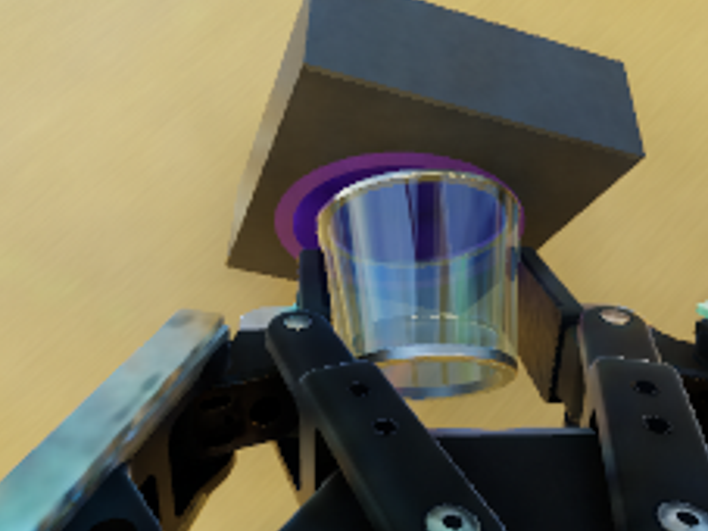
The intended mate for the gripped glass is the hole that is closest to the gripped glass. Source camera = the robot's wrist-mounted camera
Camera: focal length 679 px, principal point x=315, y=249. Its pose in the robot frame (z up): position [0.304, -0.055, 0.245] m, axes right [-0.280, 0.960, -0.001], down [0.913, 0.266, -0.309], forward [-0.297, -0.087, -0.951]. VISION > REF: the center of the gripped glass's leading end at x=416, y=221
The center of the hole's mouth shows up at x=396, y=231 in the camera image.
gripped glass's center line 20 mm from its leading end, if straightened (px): x=416, y=293
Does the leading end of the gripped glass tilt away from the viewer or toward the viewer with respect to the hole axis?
toward
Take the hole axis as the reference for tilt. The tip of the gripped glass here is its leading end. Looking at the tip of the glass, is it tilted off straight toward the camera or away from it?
Toward
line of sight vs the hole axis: 57°
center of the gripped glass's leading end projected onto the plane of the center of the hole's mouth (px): x=416, y=211
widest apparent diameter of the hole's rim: 212 px
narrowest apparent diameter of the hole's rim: 116 px
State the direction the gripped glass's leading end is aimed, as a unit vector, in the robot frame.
[-0.95, -0.28, -0.13]
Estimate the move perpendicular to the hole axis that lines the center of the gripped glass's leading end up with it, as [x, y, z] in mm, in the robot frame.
[2.9, -3.1, -9.3]
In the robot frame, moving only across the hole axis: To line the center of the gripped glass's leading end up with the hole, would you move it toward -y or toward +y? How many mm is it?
3.1 mm -y
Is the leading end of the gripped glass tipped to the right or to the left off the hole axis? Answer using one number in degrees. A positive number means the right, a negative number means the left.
-4
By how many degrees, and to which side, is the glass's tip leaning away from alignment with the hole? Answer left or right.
4 degrees, left
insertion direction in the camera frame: [0.07, -0.85, 0.52]
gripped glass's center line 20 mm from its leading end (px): x=421, y=296
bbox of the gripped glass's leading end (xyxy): [316, 167, 519, 262]
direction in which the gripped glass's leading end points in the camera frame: [0.00, -0.90, 0.43]
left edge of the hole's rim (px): x=293, y=231
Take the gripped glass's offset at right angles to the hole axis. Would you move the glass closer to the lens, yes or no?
No
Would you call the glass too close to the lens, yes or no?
Yes
